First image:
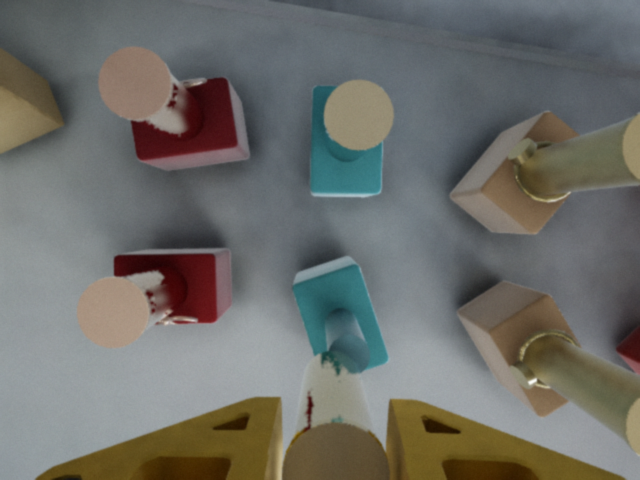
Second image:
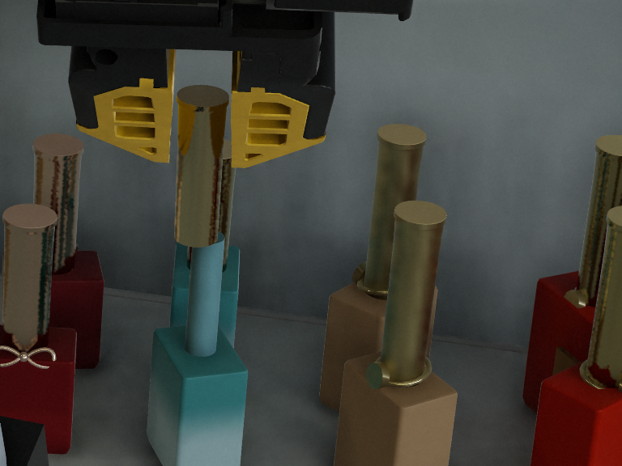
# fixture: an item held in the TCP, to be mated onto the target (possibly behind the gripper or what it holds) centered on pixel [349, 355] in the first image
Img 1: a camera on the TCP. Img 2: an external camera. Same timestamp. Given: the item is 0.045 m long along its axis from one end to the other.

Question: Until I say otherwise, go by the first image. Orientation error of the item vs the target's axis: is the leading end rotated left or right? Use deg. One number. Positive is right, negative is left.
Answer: 1
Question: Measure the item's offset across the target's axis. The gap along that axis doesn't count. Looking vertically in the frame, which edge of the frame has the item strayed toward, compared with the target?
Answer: The bottom edge
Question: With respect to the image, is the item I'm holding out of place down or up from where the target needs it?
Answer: down
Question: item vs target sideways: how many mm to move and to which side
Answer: 3.8 mm, right
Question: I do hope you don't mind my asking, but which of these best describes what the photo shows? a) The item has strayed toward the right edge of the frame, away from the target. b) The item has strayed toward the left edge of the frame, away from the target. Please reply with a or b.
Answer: b
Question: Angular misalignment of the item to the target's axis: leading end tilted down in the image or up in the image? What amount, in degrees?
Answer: 0°
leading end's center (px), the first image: x=332, y=379
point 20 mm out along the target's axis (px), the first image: x=356, y=382
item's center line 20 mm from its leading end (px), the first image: x=333, y=411
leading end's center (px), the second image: x=195, y=237
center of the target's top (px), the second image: x=208, y=236
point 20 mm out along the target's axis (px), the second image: x=213, y=174
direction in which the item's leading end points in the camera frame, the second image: [-0.07, 0.89, 0.46]
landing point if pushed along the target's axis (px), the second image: x=195, y=242
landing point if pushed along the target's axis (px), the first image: x=331, y=377
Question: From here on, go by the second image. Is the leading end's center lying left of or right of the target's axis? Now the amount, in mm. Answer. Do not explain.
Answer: 3.7 mm left
